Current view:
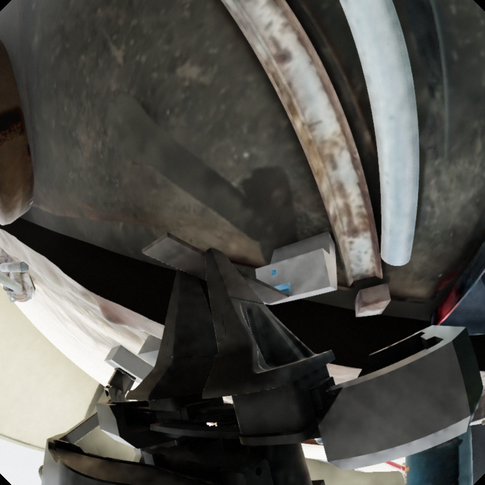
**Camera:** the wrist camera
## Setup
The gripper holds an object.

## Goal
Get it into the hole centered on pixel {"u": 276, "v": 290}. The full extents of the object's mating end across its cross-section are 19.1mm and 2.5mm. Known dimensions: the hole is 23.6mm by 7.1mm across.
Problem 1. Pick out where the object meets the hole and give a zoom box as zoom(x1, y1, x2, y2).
zoom(230, 250, 330, 350)
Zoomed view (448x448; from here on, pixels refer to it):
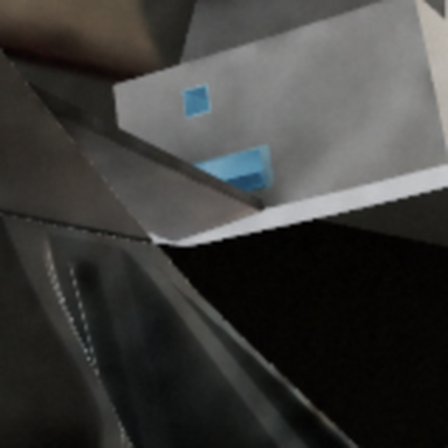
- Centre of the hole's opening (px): [207, 180]
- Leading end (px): [219, 223]
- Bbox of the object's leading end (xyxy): [176, 201, 264, 240]
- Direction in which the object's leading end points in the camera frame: [0.60, 0.40, 0.69]
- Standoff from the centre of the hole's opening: 3 mm
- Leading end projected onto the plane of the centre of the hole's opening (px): [226, 224]
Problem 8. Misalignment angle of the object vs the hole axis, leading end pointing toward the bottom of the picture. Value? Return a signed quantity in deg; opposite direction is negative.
+7
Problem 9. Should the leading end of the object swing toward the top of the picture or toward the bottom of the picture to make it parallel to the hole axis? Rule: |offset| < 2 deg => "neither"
Up
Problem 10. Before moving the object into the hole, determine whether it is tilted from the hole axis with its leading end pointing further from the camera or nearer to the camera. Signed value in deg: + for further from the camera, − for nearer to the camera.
-4
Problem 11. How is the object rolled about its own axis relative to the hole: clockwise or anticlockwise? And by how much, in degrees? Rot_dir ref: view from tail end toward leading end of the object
8 deg anticlockwise
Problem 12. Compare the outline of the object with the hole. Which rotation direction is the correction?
Clockwise
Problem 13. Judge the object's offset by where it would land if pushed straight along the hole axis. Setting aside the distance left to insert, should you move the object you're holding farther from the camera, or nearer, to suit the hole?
Farther
